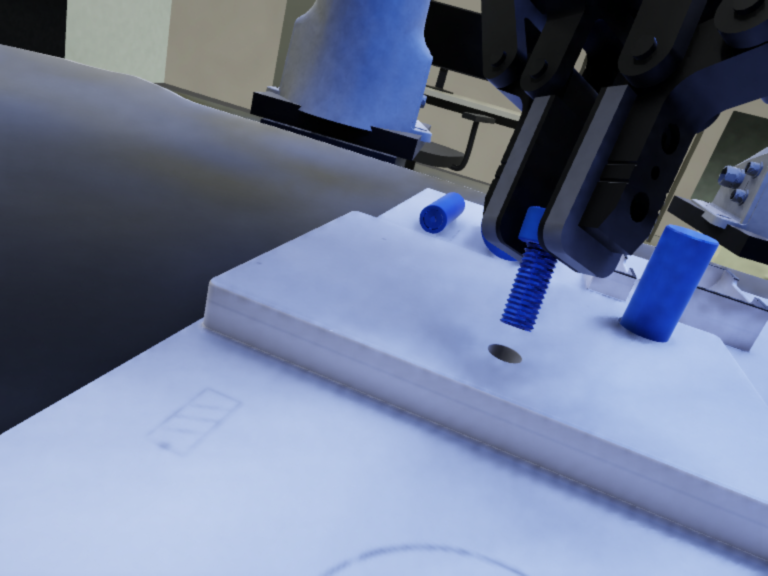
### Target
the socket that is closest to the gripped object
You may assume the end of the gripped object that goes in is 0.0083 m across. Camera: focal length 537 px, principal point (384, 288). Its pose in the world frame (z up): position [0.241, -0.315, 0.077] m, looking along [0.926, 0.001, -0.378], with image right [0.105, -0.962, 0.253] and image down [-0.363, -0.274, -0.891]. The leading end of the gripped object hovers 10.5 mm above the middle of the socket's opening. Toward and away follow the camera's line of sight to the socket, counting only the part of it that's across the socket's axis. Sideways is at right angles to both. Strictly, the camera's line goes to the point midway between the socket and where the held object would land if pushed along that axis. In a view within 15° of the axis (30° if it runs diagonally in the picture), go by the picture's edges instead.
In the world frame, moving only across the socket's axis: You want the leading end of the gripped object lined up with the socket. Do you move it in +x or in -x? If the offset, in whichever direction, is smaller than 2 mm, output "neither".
+x

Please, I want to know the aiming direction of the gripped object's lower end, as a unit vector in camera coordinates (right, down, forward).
[-0.32, 0.94, 0.07]

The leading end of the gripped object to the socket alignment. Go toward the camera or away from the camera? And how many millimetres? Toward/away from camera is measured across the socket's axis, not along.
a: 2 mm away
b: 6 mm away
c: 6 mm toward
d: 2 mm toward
b

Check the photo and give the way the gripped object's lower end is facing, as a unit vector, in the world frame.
[-0.31, 0.05, -0.95]

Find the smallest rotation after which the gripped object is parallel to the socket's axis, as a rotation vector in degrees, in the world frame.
[-3, -18, 0]

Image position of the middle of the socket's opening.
(504, 353)

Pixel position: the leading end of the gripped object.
(515, 326)

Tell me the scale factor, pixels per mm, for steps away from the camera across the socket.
1.6

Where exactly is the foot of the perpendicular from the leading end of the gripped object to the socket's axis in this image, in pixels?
(518, 318)

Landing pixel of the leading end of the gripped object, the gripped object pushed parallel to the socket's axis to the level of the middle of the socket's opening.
(501, 362)

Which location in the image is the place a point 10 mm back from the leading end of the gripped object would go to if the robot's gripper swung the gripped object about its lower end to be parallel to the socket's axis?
(530, 289)

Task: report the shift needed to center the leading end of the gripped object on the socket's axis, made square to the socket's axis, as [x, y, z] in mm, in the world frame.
[6.0, -1.6, 0.0]

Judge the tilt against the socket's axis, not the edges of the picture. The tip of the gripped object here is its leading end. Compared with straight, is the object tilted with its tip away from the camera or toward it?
It's tilted with its tip toward the camera.

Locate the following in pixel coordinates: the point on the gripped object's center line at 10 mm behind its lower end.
(529, 287)
